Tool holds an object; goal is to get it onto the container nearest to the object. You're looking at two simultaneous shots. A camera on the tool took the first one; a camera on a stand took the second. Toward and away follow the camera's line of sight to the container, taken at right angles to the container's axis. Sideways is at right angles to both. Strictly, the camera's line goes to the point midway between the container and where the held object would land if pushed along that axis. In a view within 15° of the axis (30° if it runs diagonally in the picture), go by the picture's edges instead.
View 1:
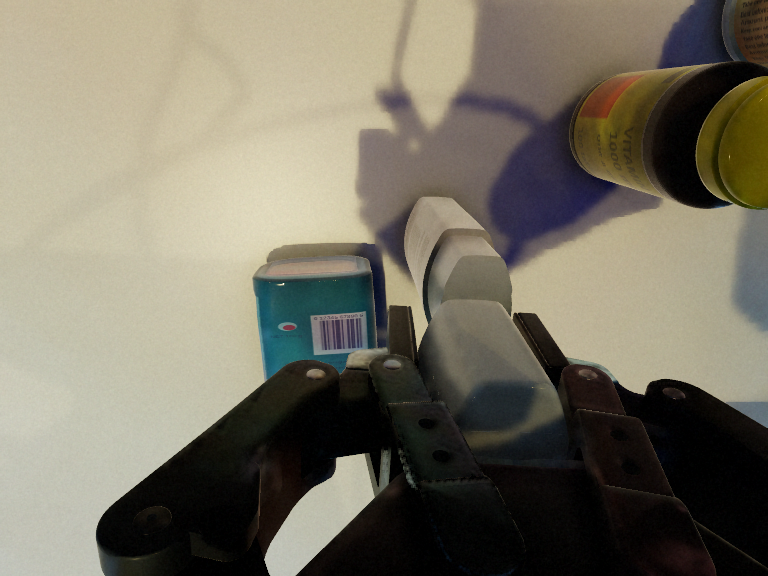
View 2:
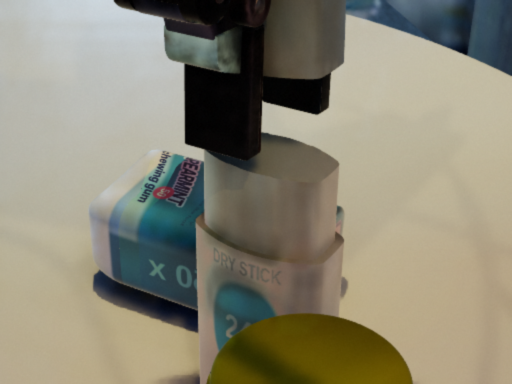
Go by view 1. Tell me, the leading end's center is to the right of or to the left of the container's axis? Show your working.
Leading end at (463,370), container at (475,312)
Gap along the axis ≈ 25.9 mm
Pushed straight on, it lands at (448,333)
Its miss has a component of 33.5 px to the left
Scale that way ≈ 2.98 px/mm
Offset = 33.5 / 2.98 = 11.2 mm
So: left
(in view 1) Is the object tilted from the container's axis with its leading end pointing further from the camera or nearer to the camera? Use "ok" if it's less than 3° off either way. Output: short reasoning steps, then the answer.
If it were straight, the object would be seen about 31° from end-on
It's seen about 33° from end-on
Its rear end leans 33 - 31 = 2° further from the camera, so its leading end points nearer to the camera
So: ok
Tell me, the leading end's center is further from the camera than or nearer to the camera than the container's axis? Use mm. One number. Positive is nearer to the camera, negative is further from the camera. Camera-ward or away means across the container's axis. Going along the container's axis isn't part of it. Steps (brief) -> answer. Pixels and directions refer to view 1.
View 1: leading end at (463,370), container at (475,312)
View 2: leading end at (263,56), container at (270,154)
Let g be the gap along the axis, d the offset away from view 1's camera, and s the offset to the right in view 1
s ≈ -11.3 mm
In view 1 it looks 13.2 mm out along the axis: 0.44 g + 0.9 d + 0.07 s = 13.2
In view 2 it looks 28.2 mm out along the axis: 0.89 g + 0.01 d - 0.46 s = 28.2
Solving: g = 25.8 mm, d = 2.9 mm
So: -2.9
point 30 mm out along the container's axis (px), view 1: (499,353)
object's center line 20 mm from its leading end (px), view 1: (478,411)
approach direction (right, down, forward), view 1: [-0.05, -0.34, 0.94]
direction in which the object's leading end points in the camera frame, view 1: [-0.04, -0.36, 0.93]
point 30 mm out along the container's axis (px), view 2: (272,57)
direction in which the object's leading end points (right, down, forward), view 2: [0.00, 0.87, 0.49]
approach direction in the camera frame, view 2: [-0.01, 0.87, 0.50]
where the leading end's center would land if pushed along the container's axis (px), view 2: (262,136)
